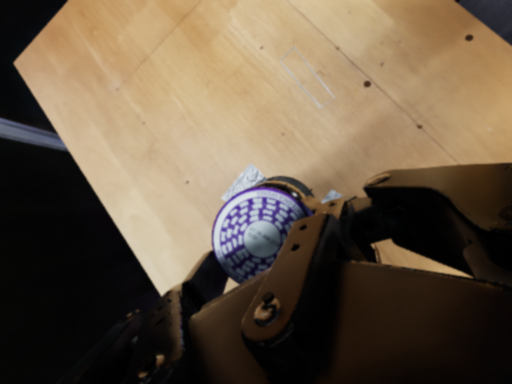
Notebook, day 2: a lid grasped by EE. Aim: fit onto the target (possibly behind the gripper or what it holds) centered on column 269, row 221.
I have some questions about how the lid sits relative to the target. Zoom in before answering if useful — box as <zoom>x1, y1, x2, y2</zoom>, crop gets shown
<zoom>150, 150, 340, 340</zoom>
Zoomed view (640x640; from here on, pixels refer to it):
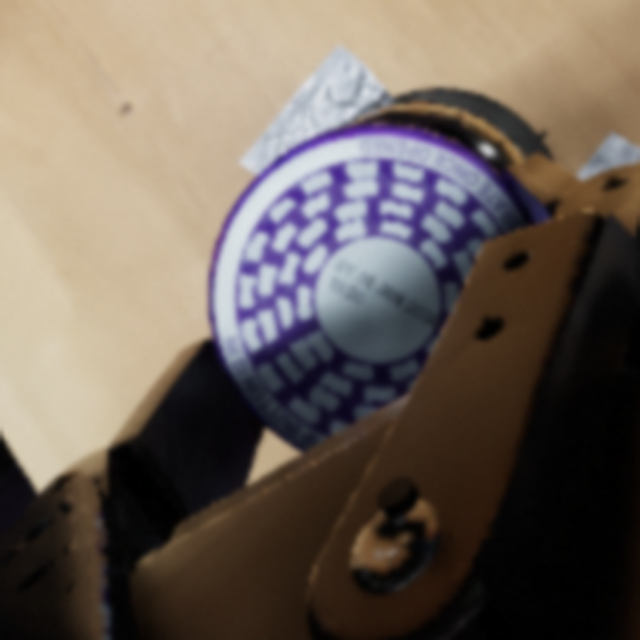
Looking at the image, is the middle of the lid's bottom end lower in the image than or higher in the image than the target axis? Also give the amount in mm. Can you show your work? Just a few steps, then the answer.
Leading end at [379, 290], target at [402, 239]
Gap along the axis ≈ 21.0 mm
Pushed straight on, it lands at [392, 274]
Its miss has a component of 35.0 px down in the image
Scale that way ≈ 4.34 px/mm
Offset = 35.0 / 4.34 = 8.1 mm
So: Lower, 8.1 mm
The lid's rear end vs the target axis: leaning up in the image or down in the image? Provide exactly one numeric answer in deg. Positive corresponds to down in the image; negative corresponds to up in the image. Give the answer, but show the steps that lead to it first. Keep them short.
Leading end at [379, 290]
10 mm back along its center line: [376, 303]
If it were straight, that would be at [371, 299]
The difference has a component of 3.9 px down in the image
At about 5.46 px/mm, that's 3.9 / 5.46 = 0.7 mm
Its rear end leans asin(0.7 / 10) = 4° that way, so its leading end points up in the image
So: +4
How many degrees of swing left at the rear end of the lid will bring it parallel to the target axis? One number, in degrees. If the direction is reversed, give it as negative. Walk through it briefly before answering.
Leading end at [379, 290]
10 mm back along its center line: [376, 303]
If it were straight, that would be at [371, 299]
The difference has a component of 4.7 px right
At about 5.34 px/mm, that's 4.7 / 5.34 = 0.9 mm
Its rear end leans asin(0.9 / 10) = 5° that way, so its leading end points left
So: +5
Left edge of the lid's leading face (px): [216, 288]
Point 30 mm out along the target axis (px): [384, 255]
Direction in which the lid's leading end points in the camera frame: [0.09, -0.02, 1.00]
